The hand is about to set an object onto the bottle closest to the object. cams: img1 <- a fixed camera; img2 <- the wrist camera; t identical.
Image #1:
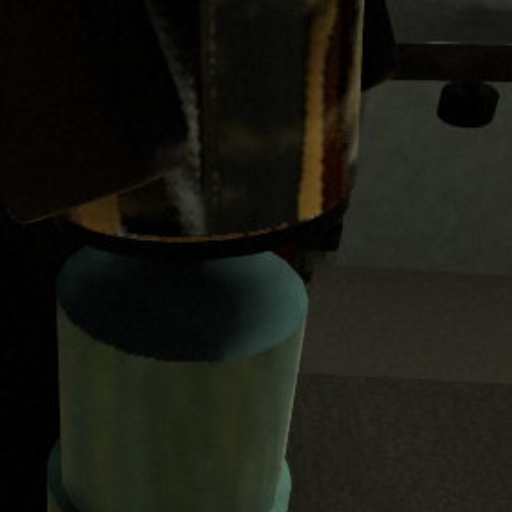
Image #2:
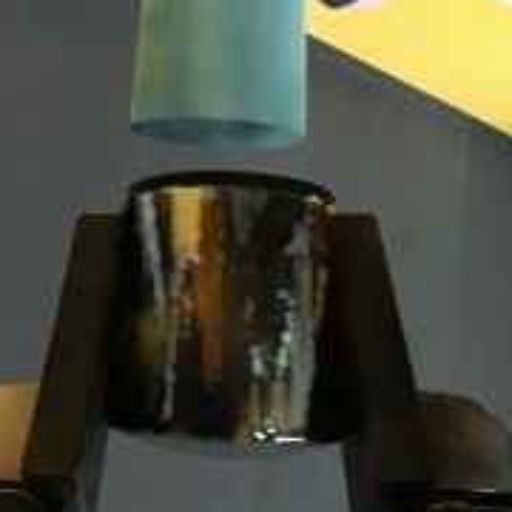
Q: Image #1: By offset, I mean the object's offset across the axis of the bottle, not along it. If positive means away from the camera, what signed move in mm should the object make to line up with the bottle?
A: -2.4 mm
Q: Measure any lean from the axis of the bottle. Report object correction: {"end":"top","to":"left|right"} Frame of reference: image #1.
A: {"end":"top","to":"right"}
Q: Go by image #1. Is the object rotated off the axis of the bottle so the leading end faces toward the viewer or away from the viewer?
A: Toward
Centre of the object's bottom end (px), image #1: (201, 201)
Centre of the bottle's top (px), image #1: (182, 287)
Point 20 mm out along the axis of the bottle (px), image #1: (194, 132)
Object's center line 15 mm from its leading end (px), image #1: (192, 70)
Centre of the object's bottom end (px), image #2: (229, 197)
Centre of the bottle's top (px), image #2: (216, 135)
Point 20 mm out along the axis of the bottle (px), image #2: (211, 254)
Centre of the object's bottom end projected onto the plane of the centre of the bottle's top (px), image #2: (231, 136)
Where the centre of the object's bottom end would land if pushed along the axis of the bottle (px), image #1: (194, 278)
